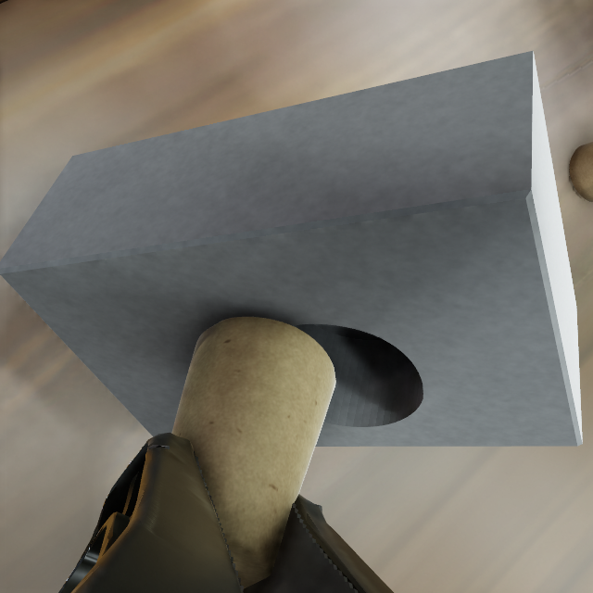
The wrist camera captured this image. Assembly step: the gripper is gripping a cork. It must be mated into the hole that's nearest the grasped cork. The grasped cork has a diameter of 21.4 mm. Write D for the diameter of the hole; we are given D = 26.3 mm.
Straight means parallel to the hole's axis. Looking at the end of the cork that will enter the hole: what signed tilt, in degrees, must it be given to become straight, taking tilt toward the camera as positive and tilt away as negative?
4.6°
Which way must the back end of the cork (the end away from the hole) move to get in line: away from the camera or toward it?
Away from the camera
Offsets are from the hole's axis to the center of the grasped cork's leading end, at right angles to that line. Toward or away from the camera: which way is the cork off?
Toward the camera
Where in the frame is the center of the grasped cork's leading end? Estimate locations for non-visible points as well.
[265, 365]
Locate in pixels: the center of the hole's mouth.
[336, 379]
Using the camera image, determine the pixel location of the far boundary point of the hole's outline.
[322, 421]
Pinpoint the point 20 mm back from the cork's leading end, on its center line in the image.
[229, 483]
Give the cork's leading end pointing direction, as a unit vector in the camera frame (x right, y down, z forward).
[0.20, -0.69, 0.69]
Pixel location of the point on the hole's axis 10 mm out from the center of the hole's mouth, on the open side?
[323, 437]
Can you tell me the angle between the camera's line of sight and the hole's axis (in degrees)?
56.5°
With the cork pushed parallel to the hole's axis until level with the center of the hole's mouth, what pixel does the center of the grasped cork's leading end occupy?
[268, 356]
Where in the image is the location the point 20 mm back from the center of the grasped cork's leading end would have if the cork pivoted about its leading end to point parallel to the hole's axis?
[227, 488]
